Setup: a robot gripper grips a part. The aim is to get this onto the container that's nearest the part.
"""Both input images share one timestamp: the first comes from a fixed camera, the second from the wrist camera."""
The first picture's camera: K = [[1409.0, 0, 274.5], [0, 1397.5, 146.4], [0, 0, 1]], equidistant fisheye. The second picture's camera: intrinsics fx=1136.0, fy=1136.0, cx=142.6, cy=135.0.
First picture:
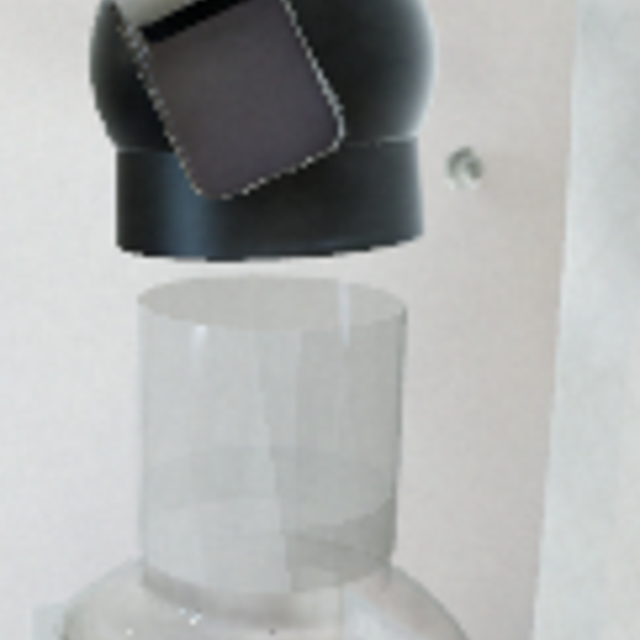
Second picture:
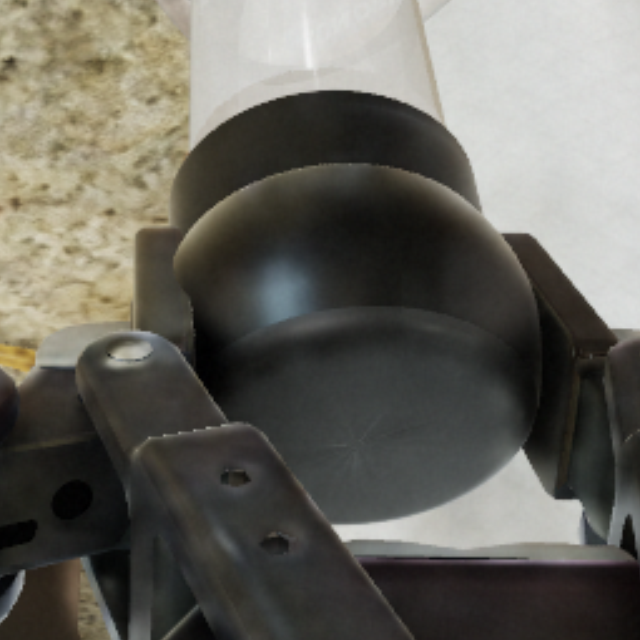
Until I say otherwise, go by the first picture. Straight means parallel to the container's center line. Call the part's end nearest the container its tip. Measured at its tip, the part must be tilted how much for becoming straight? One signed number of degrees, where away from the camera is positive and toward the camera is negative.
+1.8°

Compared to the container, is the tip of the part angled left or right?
Right.

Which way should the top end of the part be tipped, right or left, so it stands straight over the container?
It should be tipped right.
